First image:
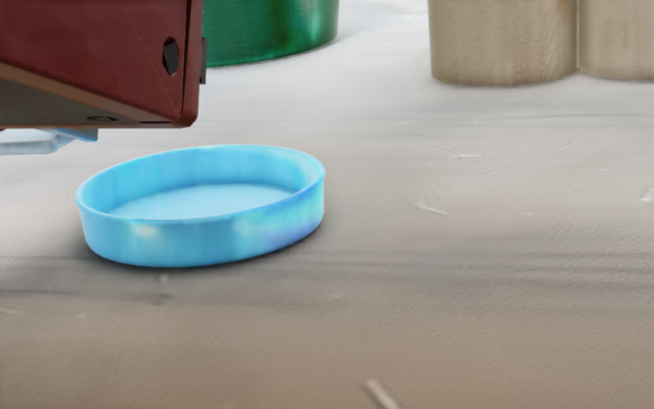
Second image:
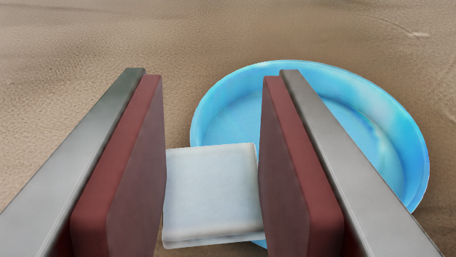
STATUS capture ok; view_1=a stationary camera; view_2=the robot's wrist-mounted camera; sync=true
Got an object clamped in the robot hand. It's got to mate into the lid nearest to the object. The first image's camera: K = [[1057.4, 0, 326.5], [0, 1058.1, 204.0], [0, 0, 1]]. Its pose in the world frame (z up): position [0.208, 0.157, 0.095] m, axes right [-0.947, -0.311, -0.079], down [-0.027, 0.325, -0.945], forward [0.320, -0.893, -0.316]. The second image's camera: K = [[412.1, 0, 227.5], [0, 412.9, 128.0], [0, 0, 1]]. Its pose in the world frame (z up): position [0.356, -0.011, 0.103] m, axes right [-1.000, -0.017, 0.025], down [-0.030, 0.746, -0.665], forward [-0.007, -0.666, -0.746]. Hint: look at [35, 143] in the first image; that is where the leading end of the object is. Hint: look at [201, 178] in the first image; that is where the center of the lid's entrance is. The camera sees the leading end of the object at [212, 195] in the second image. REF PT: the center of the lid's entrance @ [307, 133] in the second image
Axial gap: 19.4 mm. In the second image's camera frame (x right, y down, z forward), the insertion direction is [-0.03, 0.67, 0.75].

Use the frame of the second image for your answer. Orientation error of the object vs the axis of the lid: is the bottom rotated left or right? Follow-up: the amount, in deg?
0 deg
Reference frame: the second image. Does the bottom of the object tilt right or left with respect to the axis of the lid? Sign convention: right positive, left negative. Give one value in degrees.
0
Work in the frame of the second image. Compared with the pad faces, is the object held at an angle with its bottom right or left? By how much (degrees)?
0 deg
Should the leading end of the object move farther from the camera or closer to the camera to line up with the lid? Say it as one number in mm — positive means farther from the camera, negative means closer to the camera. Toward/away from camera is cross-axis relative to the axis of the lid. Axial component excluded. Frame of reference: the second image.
38.3
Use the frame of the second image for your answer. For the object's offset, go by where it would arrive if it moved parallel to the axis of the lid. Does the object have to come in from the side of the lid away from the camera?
No
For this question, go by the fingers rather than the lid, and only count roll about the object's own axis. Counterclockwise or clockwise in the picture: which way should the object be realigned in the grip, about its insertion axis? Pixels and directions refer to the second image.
clockwise
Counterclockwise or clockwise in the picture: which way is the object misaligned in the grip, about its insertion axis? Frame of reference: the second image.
counterclockwise
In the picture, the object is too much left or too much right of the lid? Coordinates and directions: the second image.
Too much left
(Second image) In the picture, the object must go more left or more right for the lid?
More right
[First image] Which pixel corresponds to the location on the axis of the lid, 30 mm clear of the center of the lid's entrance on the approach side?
[187, 68]
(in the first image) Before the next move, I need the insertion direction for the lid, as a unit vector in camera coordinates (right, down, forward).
[0.08, 0.95, 0.32]
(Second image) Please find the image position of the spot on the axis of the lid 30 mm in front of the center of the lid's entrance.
[329, 49]
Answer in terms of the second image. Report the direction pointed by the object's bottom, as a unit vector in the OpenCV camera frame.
[-0.02, 0.67, 0.74]
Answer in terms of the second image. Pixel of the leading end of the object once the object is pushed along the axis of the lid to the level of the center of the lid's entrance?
[213, 240]
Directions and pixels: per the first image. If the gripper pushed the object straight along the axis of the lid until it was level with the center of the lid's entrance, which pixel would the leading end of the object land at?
[48, 217]
